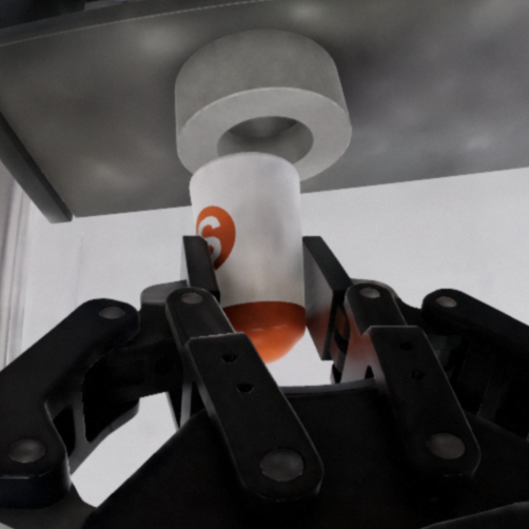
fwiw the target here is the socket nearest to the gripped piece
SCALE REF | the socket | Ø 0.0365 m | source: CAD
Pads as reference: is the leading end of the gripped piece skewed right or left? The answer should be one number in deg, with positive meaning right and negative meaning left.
0

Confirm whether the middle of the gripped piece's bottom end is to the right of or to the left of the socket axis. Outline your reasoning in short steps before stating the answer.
Leading end at (243, 179), socket at (265, 146)
Gap along the axis ≈ 23.6 mm
Pushed straight in, it lands at (237, 121)
Its miss has a component of 24.3 px left
Scale that way ≈ 2.77 px/mm
Offset = 24.3 / 2.77 = 8.8 mm
Final answer: left

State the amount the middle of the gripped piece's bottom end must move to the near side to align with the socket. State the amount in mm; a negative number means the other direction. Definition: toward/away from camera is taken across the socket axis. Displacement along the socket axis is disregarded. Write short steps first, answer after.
Leading end at (243, 179), socket at (265, 146)
Gap along the axis ≈ 23.6 mm
Pushed straight in, it lands at (237, 121)
Its miss has a component of 27.9 px to the near side
Scale that way ≈ 1.6 px/mm
Offset = 27.9 / 1.6 = 17.4 mm
Final answer: -17.4

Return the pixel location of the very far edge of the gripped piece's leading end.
(247, 203)

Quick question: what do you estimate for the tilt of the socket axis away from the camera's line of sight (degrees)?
56°

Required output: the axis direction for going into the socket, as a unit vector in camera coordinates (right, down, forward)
[-0.01, -0.87, 0.50]

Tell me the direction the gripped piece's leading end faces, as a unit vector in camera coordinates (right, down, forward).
[-0.01, -0.88, 0.48]
